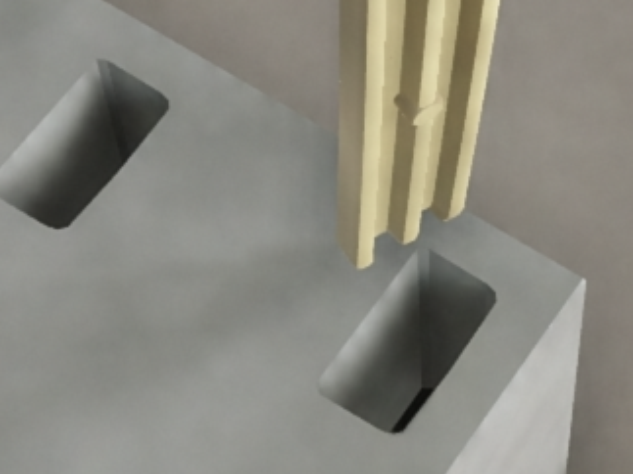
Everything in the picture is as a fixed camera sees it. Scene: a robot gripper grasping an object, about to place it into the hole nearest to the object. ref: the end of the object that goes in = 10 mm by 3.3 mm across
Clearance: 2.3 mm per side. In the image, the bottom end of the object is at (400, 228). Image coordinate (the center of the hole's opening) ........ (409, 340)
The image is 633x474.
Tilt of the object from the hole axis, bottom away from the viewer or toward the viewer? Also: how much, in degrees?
Away, 5°
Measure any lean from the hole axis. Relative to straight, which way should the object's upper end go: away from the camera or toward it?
Its upper end should go away from the camera.
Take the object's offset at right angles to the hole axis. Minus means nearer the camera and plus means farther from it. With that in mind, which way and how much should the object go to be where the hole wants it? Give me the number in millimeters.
-5 mm
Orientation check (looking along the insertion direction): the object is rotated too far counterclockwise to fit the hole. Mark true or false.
False
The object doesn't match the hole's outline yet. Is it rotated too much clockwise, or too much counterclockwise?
It's rotated too much clockwise.
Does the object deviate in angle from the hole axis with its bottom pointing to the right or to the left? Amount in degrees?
Left, 3°
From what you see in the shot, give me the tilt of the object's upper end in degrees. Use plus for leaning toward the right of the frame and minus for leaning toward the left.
3°
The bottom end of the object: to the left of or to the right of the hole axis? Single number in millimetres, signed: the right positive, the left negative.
0
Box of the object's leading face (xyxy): [333, 181, 466, 277]
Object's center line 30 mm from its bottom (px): (420, 41)
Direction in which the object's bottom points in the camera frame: [-0.13, 0.46, 0.88]
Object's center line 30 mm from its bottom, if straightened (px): (390, 7)
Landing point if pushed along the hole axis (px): (402, 277)
